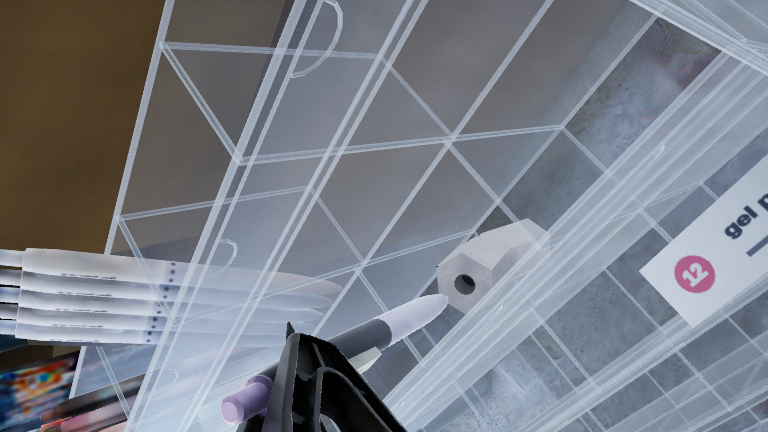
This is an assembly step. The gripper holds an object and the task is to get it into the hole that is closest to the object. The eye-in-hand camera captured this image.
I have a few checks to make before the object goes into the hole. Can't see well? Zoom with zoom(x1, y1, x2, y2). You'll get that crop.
zoom(380, 260, 490, 370)
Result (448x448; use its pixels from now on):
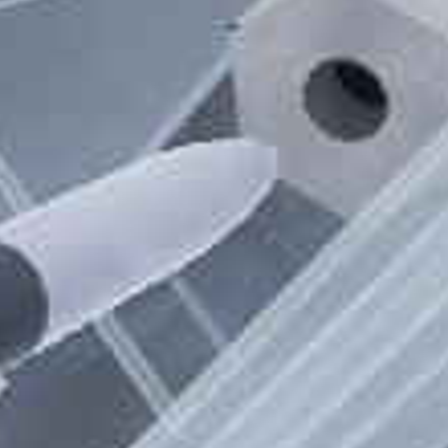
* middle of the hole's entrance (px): (345, 100)
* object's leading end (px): (266, 157)
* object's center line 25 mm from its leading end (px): (189, 197)
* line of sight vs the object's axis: 20 degrees
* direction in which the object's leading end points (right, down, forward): [0.41, -0.02, 0.91]
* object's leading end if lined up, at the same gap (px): (306, 143)
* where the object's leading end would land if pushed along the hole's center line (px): (306, 114)
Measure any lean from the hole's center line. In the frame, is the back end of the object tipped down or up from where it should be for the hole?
up
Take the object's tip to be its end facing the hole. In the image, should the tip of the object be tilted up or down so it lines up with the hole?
up
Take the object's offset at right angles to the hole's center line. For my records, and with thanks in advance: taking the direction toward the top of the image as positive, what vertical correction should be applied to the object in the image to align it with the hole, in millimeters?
+3 mm
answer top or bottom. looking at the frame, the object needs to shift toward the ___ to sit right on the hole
top
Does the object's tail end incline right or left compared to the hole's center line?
right
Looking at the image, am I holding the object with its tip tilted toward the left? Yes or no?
Yes
